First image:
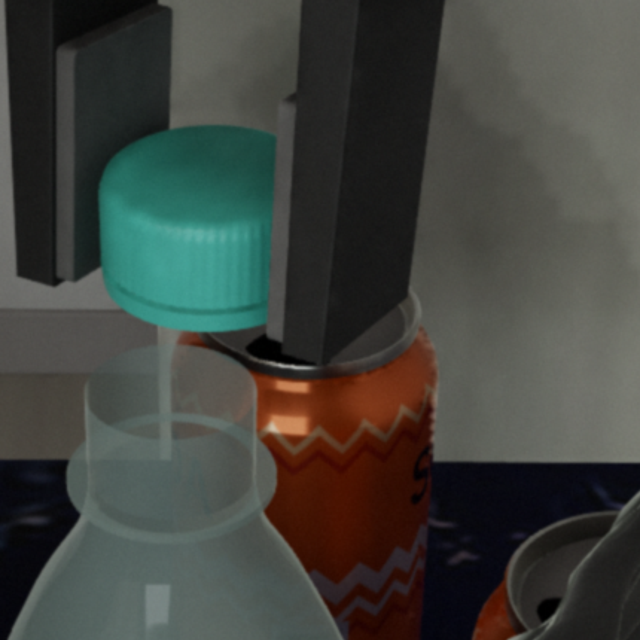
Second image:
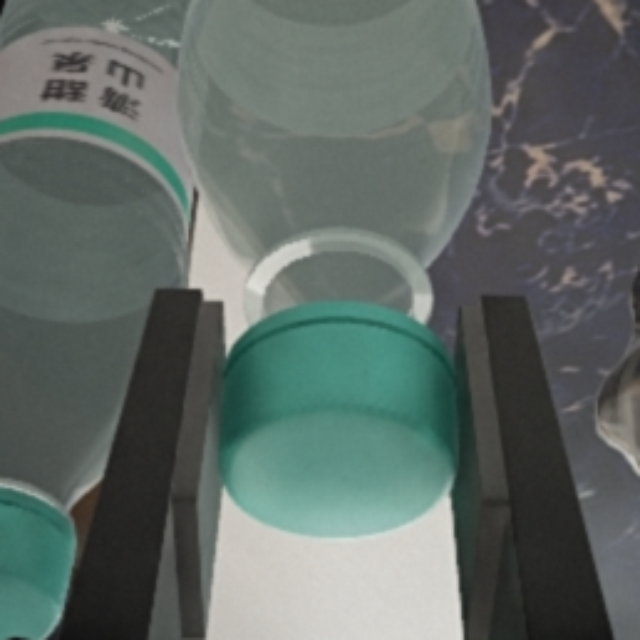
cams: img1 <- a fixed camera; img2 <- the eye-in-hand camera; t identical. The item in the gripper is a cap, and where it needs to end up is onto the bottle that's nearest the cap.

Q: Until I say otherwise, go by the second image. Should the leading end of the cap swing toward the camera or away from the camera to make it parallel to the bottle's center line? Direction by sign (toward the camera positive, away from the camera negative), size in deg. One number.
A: -3

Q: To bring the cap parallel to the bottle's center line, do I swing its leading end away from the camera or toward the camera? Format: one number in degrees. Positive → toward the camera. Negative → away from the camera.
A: -3

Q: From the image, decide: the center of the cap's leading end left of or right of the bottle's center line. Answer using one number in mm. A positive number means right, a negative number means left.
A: -0.1

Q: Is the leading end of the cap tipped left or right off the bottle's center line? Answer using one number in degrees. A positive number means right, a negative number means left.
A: 1

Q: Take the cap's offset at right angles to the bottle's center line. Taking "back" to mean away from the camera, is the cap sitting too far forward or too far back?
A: too far forward

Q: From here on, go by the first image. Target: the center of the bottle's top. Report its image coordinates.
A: x=171, y=469

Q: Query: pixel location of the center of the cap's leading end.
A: x=214, y=270

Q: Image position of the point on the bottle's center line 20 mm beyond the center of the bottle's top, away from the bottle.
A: x=170, y=359

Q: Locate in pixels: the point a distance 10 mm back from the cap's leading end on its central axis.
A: x=211, y=213

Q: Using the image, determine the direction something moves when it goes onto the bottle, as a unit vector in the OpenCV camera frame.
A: [-0.05, 0.83, 0.56]

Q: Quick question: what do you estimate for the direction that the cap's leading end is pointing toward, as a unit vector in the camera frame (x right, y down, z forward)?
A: [-0.01, 0.81, 0.59]

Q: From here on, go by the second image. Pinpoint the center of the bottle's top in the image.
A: x=338, y=306

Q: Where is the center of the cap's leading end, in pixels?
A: x=339, y=379

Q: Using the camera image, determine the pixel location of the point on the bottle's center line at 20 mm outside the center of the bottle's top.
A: x=339, y=398

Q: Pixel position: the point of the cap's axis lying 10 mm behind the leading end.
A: x=338, y=436

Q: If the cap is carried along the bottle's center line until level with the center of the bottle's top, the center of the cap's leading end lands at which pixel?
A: x=336, y=246

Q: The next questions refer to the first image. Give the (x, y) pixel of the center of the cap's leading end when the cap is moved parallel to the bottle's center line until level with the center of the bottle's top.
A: x=214, y=424
